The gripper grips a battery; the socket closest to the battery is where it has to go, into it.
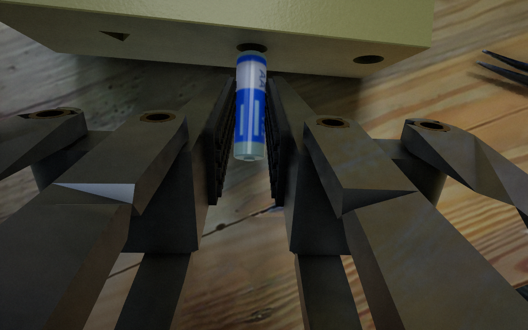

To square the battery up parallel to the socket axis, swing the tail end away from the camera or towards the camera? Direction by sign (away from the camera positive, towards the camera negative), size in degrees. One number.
13
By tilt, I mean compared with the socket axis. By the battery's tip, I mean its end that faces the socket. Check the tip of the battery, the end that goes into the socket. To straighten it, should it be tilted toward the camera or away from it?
Toward the camera
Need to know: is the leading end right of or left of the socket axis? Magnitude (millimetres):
0.0 mm
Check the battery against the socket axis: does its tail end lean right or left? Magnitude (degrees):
right, 1 degree
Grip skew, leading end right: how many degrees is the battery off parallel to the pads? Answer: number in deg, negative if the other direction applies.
0
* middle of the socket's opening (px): [251, 48]
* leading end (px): [251, 57]
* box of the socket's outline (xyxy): [236, 43, 267, 53]
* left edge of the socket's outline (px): [236, 47]
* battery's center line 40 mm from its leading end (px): [249, 140]
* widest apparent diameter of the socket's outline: 32 px
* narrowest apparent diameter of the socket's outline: 10 px
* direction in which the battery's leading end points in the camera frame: [0.02, -0.99, 0.15]
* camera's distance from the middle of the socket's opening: 14.4 cm
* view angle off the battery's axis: 61 degrees
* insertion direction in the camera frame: [0.04, -1.00, -0.08]
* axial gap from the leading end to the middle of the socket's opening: 4.0 mm
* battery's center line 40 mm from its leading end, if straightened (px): [248, 142]
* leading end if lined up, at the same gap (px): [251, 57]
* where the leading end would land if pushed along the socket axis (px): [252, 48]
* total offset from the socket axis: 0.4 mm
